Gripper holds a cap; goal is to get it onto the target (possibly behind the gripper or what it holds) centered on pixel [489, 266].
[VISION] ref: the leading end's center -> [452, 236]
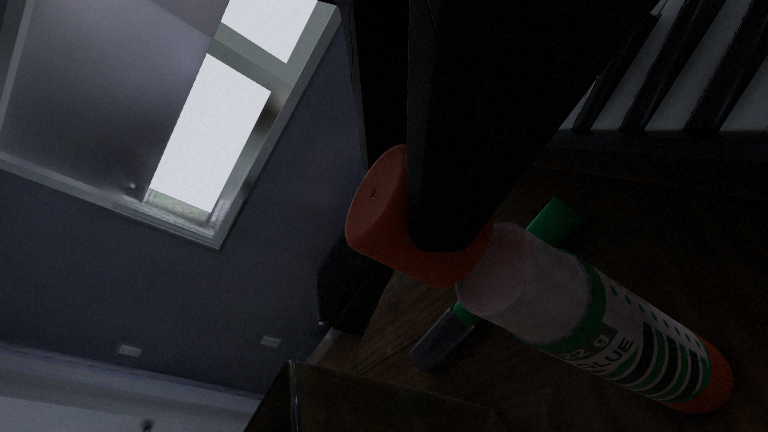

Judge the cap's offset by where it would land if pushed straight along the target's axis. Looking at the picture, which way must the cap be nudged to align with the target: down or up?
Down

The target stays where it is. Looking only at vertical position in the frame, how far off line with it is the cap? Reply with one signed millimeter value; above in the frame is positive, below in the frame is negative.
+2 mm

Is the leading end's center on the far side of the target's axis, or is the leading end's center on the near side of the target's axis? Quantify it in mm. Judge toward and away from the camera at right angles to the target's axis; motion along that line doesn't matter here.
7 mm to the far side

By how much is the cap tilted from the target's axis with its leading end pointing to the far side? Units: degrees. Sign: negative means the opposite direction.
0

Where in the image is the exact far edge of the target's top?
[462, 251]

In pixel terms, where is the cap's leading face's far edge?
[428, 224]

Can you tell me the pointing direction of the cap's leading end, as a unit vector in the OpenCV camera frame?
[0.82, 0.43, 0.39]

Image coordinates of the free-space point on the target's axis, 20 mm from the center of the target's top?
[424, 230]

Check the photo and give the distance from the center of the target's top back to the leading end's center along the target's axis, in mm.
8

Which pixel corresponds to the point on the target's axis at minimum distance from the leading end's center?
[465, 253]

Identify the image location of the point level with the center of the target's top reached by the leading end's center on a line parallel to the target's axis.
[475, 249]

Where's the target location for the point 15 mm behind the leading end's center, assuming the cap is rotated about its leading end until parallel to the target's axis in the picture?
[403, 209]
